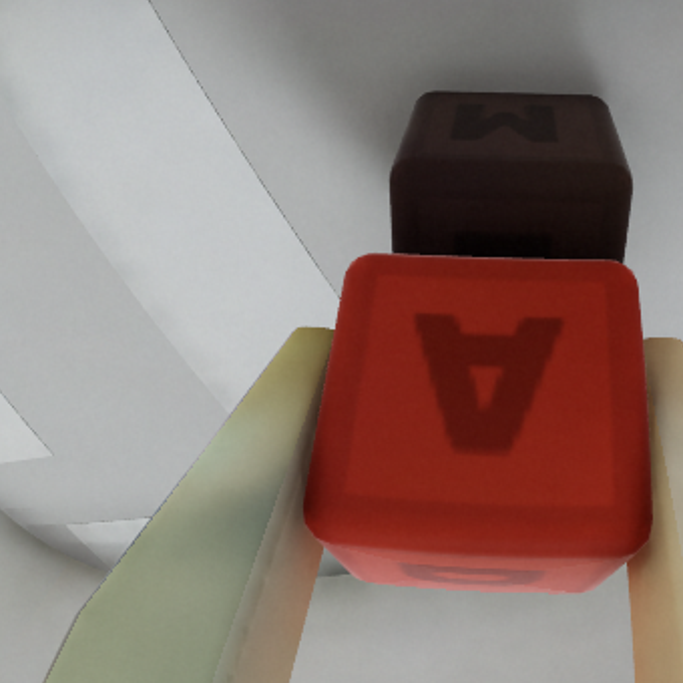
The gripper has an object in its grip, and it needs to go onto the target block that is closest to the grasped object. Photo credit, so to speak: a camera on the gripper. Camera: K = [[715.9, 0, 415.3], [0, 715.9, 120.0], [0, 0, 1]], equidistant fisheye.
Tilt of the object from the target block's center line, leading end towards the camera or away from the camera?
Towards

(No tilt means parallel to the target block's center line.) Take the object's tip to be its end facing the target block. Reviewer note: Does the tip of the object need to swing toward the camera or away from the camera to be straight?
The tip needs to swing 24° away from the camera.

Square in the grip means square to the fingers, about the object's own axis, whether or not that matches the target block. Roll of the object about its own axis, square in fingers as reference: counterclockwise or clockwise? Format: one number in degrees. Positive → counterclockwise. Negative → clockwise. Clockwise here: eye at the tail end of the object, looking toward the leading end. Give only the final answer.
0

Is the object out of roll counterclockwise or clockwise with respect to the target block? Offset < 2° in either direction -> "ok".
ok

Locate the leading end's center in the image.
[490, 318]

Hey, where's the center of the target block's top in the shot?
[507, 278]

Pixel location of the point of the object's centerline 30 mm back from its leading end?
[476, 540]

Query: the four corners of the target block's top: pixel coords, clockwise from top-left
[391, 173], [631, 180], [605, 365], [399, 357]

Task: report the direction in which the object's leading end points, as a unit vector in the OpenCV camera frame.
[0.10, -0.71, 0.70]

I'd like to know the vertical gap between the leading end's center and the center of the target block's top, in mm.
9.0 mm

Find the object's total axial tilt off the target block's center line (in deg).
24°
